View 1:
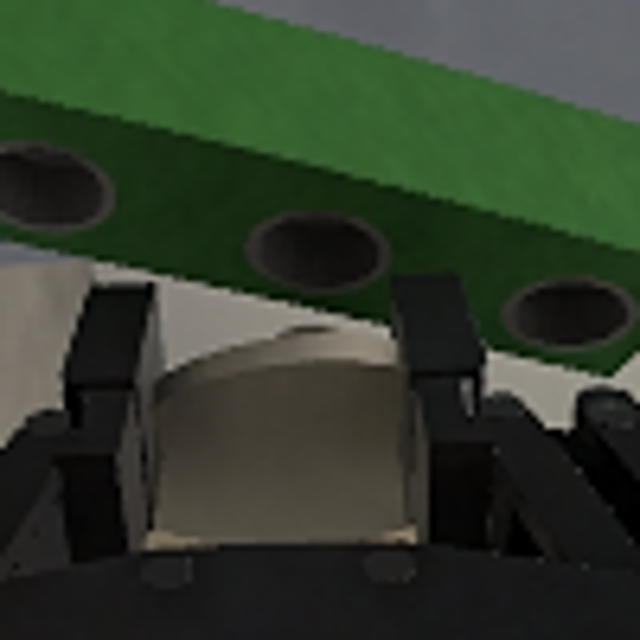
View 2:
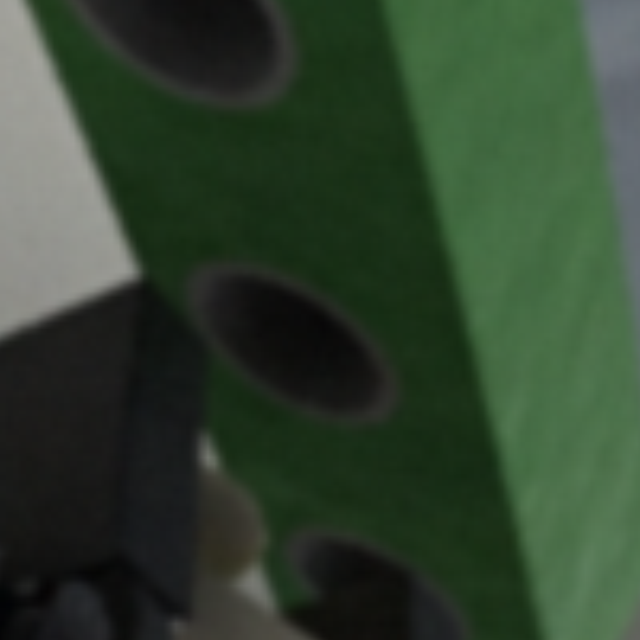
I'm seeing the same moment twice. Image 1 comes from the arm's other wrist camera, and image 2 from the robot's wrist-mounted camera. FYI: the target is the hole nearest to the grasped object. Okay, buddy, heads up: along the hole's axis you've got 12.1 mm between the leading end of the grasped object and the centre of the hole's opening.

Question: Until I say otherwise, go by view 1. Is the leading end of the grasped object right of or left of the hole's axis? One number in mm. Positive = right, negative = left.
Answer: -0.2
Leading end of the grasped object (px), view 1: (310, 339)
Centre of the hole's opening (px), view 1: (318, 253)
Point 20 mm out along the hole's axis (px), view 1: (307, 399)
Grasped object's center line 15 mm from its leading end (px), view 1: (316, 455)
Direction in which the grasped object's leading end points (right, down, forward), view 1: [-0.03, -0.88, 0.47]
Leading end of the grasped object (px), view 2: (203, 473)
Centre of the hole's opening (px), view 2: (290, 345)
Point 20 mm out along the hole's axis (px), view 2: (145, 563)
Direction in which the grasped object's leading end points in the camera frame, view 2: [0.49, -0.79, 0.37]
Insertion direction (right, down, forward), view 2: [0.54, -0.72, 0.43]
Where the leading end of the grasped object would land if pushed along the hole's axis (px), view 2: (289, 343)
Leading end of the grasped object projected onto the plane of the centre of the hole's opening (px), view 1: (317, 253)
